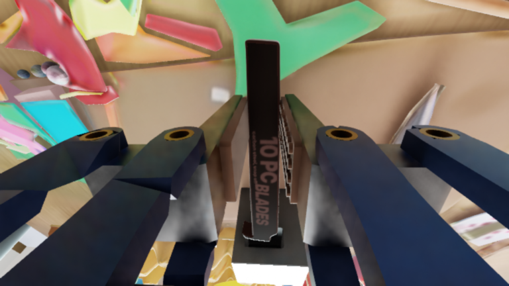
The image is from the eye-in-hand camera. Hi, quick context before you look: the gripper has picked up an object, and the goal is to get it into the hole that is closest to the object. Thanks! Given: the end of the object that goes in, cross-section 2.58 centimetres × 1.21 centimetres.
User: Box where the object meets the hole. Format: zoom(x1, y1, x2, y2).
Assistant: zoom(180, 126, 340, 286)
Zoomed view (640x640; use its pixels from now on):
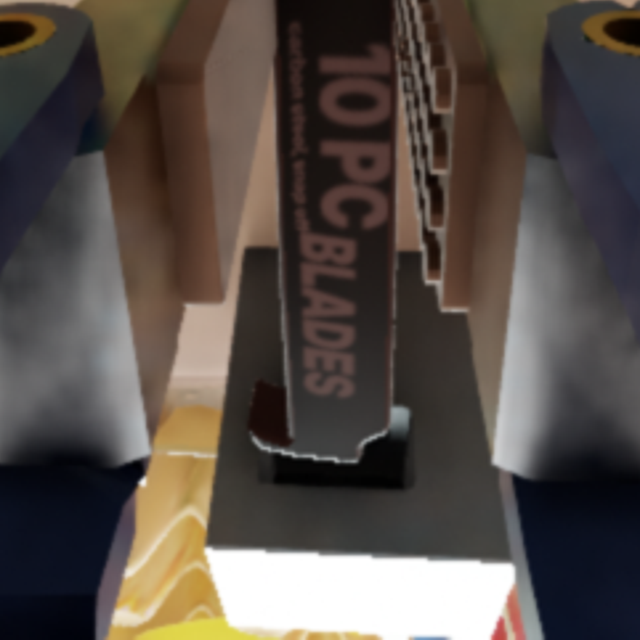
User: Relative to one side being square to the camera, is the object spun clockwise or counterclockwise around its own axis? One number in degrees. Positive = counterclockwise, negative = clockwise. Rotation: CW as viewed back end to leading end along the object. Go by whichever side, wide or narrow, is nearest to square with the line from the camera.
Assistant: -5
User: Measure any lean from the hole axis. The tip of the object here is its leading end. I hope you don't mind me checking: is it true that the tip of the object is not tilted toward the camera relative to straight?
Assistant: No
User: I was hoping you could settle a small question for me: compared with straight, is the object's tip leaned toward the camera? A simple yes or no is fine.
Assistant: Yes
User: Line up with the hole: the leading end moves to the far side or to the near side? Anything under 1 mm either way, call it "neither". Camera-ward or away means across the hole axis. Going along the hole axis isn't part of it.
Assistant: neither
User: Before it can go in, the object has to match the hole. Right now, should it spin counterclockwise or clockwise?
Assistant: counterclockwise
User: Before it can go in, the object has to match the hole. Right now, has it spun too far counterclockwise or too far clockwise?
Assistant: clockwise
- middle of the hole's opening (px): (336, 444)
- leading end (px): (321, 434)
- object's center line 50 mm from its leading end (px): (318, 233)
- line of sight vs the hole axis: 24°
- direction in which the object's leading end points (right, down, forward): [0.03, 0.87, 0.50]
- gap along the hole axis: 4 mm
